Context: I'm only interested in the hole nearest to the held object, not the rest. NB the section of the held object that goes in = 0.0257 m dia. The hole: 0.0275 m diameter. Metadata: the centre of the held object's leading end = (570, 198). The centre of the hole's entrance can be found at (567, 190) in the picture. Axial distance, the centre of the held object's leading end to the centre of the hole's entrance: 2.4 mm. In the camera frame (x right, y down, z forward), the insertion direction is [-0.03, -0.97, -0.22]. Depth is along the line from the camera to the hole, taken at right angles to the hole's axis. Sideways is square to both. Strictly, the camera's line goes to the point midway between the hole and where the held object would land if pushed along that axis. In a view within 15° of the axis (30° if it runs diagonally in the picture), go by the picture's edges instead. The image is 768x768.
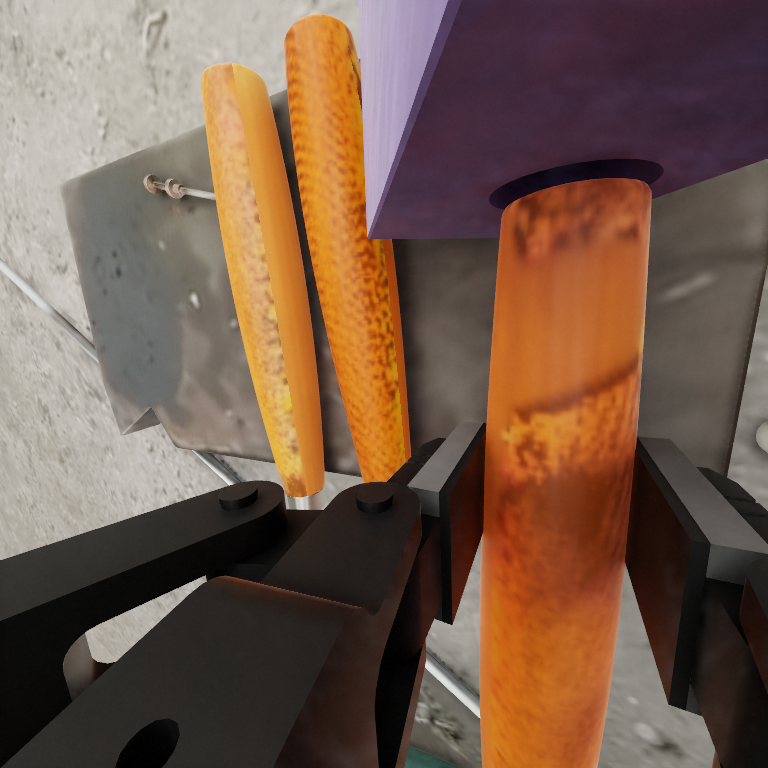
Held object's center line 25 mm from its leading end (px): (560, 342)
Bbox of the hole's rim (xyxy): [488, 158, 663, 211]
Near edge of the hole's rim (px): (568, 164)
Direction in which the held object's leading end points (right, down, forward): [-0.04, -0.98, -0.21]
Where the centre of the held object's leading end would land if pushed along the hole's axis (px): (571, 183)
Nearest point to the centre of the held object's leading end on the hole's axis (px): (565, 205)
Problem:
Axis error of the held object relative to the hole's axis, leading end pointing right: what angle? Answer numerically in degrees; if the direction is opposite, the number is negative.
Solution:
-1
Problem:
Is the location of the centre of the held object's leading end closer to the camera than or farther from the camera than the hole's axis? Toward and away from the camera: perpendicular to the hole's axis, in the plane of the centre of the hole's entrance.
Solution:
Closer
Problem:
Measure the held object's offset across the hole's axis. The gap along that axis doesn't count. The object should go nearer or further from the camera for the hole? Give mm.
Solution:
Further, 4.0 mm.
